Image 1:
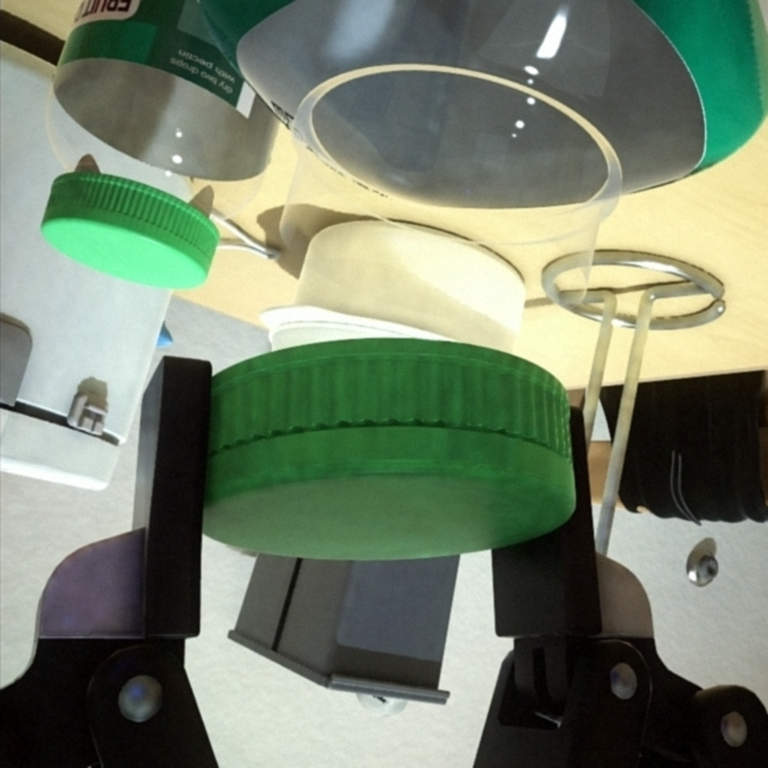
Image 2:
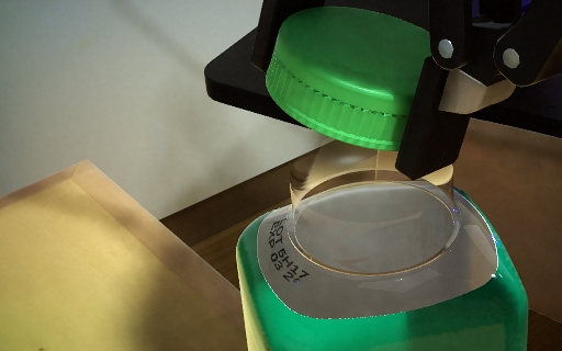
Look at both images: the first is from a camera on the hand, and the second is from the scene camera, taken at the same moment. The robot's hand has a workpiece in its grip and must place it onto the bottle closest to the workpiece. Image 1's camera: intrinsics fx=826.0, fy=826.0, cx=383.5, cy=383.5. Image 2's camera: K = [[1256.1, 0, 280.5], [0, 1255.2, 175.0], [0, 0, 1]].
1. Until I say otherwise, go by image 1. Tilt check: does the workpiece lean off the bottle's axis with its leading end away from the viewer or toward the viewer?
Away

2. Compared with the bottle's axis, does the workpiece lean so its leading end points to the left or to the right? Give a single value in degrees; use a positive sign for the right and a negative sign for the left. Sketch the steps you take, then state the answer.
Leading end at (379, 417)
10 mm back along its center line: (380, 478)
If it were straight, that would be at (365, 478)
The difference has a component of 15.3 px to the right
At about 6.43 px/mm, that's 15.3 / 6.43 = 2.4 mm
Its back end leans asin(2.4 / 10) = 14° that way, so its leading end points to the left
Final answer: -14

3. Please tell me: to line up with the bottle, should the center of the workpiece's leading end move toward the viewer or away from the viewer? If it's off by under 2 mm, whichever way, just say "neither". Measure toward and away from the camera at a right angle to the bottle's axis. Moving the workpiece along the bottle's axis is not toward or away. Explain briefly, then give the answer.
Image 1: leading end at (379, 417), bottle at (451, 177)
Image 2: leading end at (360, 99), bottle at (373, 215)
Let g be the gap along the axis, d the offset away from image 1's camera, and s the offset to the right in image 1
s ≈ -2.5 mm
In image 1 it looks 38.4 mm out along the axis: 0.89 g + 0.45 d = 38.4
In image 2 it looks 35.3 mm out along the axis: 0.8 g - 0.55 d - 0.25 s = 35.3
Solving: g = 43.2 mm, d = -0.2 mm
Final answer: neither

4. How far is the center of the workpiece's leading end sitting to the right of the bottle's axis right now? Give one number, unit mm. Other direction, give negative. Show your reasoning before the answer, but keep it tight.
Leading end at (379, 417), bottle at (451, 177)
Gap along the axis ≈ 43.2 mm
Pushed straight on, it lands at (437, 173)
Its miss has a component of 14.9 px to the left
Scale that way ≈ 5.88 px/mm
Offset = 14.9 / 5.88 = 2.5 mm
Final answer: -2.5
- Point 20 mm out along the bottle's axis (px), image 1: (426, 286)
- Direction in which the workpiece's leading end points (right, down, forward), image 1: [-0.02, -0.92, 0.38]
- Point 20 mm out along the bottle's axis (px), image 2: (370, 164)
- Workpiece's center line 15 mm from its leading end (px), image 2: (373, 55)
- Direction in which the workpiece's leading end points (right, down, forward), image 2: [-0.22, 0.83, 0.51]
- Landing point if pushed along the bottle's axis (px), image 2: (366, 213)
